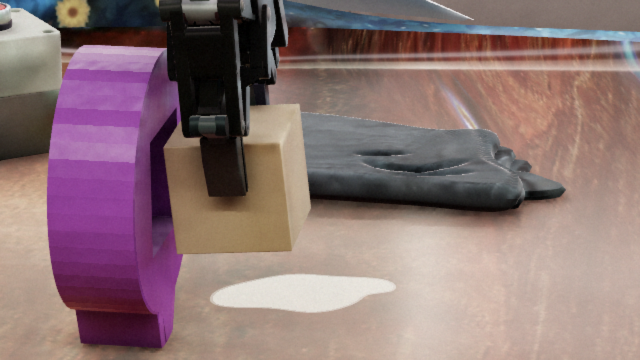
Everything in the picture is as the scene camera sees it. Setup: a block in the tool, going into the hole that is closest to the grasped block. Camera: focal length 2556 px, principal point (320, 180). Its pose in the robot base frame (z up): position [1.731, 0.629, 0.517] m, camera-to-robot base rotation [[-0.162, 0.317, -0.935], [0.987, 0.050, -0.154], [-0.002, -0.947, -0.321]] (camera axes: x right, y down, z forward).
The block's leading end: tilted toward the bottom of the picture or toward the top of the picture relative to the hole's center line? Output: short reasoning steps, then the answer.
Leading end at (182, 180)
50 mm back along its center line: (276, 177)
If it were straight, that would be at (276, 185)
The difference has a component of 8.0 px toward the top of the picture
At about 1.93 px/mm, that's 8.0 / 1.93 = 4.1 mm
Its back end leans asin(4.1 / 50) = 5° that way, so its leading end points toward the bottom of the picture
Answer: down
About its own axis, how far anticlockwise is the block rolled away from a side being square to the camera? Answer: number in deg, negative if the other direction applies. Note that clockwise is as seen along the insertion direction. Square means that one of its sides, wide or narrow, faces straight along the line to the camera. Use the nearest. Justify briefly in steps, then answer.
Across its leading end, its midline runs from (175, 127) to (188, 232)
Square to the camera, that would run from (180, 123) to (184, 237)
So it's rolled about 21° anticlockwise
Answer: 21
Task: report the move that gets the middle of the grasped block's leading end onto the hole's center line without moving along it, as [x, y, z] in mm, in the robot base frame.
[1.2, 0.0, -0.7]
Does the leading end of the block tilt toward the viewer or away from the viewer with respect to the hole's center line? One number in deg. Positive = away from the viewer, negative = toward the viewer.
2
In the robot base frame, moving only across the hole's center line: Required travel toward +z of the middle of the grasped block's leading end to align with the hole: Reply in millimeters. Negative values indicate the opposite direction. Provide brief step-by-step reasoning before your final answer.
Move toward the bottom of the picture ≈ 1.0 mm, along [0.33, 0.00, -0.94]
Move away from the viewer ≈ -0.9 mm, along [-0.94, 0.00, -0.33]
z: 1.0 × -0.94 + -0.9 × -0.33 = -0.6 mm
Answer: -0.6
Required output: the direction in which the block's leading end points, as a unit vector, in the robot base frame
[-0.01, -1.00, -0.09]
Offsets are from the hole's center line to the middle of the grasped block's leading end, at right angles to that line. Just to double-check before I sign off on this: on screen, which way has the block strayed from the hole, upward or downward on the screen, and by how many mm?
Upward, 1.0 mm
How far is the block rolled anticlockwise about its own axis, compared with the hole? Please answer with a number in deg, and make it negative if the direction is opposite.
3
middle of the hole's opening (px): (164, 181)
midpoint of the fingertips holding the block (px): (241, 181)
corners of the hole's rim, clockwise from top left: (176, 106), (179, 217), (152, 258), (149, 142)
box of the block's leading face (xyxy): [162, 107, 200, 255]
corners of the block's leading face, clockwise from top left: (187, 107), (200, 211), (176, 255), (162, 147)
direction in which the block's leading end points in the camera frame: [-0.98, 0.03, 0.19]
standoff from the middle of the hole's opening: 9.0 mm
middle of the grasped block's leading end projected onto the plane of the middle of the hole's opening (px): (165, 179)
